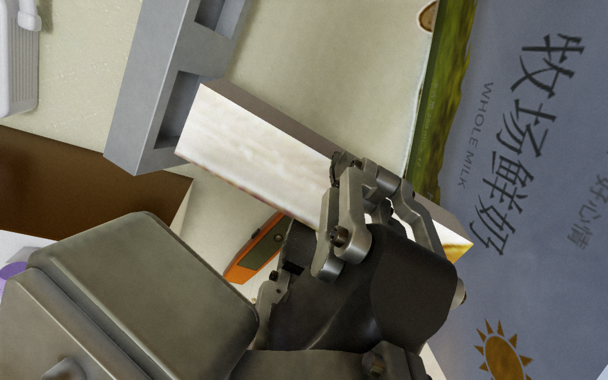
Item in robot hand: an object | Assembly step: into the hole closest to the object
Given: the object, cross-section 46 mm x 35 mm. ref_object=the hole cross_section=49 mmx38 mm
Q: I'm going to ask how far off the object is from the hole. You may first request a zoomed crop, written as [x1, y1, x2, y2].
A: [130, 0, 400, 270]
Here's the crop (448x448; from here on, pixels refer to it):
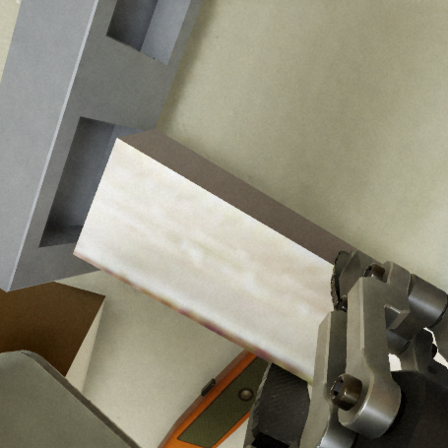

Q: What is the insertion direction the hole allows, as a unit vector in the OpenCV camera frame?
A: [-0.85, -0.51, 0.13]

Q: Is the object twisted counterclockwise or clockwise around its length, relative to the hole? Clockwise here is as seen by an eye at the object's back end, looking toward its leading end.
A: Counterclockwise

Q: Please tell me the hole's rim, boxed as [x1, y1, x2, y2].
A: [38, 116, 143, 247]

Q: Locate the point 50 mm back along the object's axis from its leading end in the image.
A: (233, 256)

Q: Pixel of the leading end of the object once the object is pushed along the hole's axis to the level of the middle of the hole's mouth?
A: (95, 177)

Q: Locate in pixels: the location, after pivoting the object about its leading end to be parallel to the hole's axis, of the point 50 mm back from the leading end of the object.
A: (227, 255)

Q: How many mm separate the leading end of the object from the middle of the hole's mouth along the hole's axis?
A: 9.4 mm

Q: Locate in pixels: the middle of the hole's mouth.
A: (93, 185)

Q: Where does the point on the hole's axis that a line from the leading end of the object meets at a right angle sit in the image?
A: (113, 197)

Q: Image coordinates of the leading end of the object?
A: (115, 189)

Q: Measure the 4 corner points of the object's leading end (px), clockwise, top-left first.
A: (116, 137), (155, 128), (114, 228), (72, 254)

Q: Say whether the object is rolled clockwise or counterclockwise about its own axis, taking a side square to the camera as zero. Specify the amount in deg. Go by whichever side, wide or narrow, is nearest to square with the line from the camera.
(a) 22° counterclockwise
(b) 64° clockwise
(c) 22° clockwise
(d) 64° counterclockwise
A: a

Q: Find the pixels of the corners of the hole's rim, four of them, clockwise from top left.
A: (80, 116), (143, 130), (103, 238), (38, 247)

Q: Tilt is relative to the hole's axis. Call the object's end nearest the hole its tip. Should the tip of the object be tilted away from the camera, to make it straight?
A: Yes

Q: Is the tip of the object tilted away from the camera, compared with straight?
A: No

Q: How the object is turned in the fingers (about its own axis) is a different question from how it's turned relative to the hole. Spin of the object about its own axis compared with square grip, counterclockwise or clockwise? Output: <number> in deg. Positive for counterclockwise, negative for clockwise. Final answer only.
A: -1

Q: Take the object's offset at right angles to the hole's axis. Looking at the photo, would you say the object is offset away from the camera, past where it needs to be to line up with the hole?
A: No

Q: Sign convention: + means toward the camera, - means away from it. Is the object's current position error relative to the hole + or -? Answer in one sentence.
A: The error is +.

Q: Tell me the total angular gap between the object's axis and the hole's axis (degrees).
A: 14°
